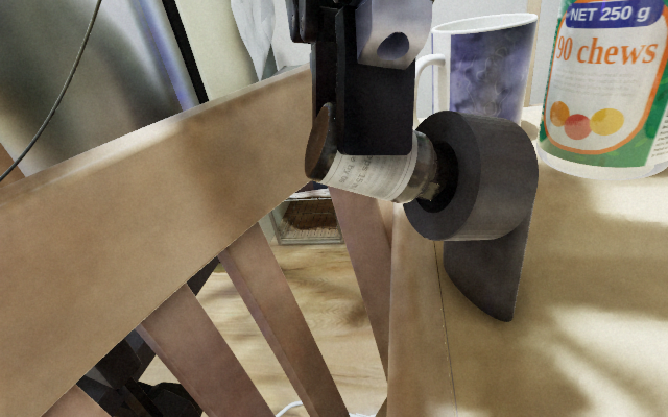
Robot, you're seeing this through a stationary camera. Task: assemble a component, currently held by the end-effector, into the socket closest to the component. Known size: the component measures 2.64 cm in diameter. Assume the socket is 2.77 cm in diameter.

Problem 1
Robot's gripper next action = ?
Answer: Swing the component's rear end 12.0° toward the bottom of the picture and 2.1° to the near side, pivoting on its leading end. Move the component 3 mm to the far side. Then push it straight in.
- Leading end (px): (433, 176)
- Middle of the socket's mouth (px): (433, 176)
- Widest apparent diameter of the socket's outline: 74 px
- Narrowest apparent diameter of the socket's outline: 45 px
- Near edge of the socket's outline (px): (458, 177)
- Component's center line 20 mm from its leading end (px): (386, 161)
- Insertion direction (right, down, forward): [0.94, 0.01, 0.35]
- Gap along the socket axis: 2 mm
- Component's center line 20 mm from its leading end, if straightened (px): (385, 173)
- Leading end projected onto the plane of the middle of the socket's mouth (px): (438, 176)
